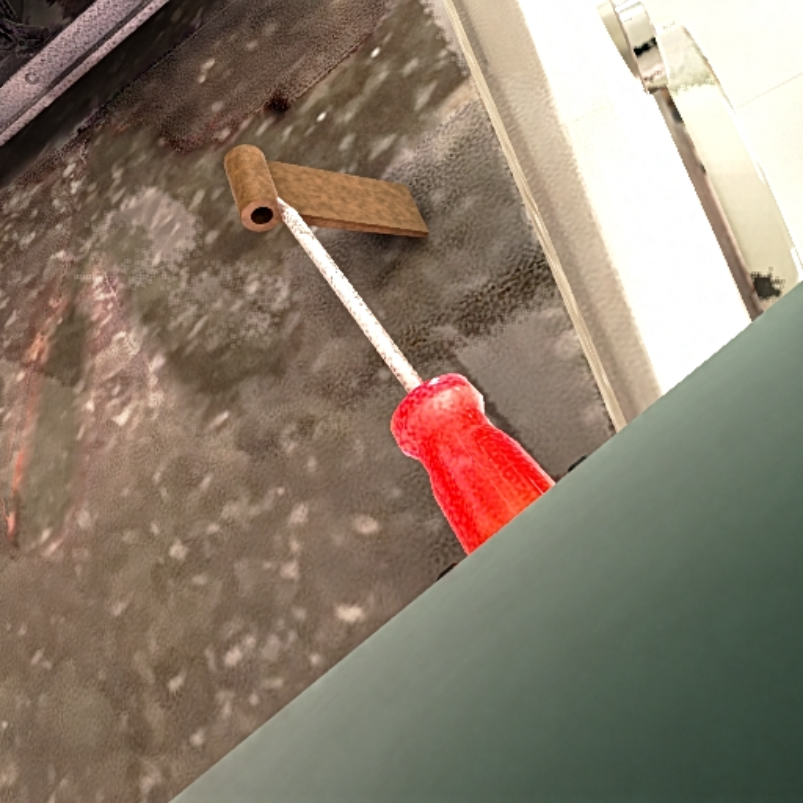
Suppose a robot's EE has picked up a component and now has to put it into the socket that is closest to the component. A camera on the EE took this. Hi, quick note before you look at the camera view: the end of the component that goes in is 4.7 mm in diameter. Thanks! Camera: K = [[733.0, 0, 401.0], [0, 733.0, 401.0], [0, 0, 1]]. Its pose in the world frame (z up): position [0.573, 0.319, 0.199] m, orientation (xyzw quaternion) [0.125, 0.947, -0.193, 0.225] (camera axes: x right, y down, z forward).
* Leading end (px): [277, 199]
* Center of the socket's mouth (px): [261, 215]
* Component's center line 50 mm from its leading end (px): [351, 301]
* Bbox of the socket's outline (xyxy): [250, 206, 273, 224]
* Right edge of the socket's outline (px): [273, 212]
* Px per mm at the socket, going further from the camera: 2.3
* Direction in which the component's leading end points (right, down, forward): [-0.50, -0.71, 0.51]
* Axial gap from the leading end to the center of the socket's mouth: 1.4 mm
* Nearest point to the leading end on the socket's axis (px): [262, 218]
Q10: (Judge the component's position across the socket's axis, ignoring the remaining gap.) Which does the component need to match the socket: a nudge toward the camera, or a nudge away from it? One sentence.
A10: It needs a nudge away from the camera.
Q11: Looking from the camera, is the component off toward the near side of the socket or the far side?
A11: Near side
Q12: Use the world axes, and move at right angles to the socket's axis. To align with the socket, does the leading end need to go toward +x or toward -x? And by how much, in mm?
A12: +x, 8.0 mm
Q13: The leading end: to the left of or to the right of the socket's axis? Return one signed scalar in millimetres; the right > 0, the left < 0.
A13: 6.3
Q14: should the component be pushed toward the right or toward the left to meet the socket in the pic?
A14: toward the left
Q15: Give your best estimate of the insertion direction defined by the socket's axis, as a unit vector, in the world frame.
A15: [0.20, -0.98, 0.00]
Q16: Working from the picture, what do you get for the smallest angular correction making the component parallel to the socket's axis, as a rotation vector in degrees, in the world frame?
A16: [2, 0, -12]
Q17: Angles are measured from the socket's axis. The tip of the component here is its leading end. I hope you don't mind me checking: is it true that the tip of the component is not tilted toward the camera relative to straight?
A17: Yes
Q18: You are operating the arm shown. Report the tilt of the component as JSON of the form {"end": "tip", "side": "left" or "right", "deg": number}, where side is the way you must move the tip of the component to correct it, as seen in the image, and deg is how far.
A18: {"end": "tip", "side": "right", "deg": 12}
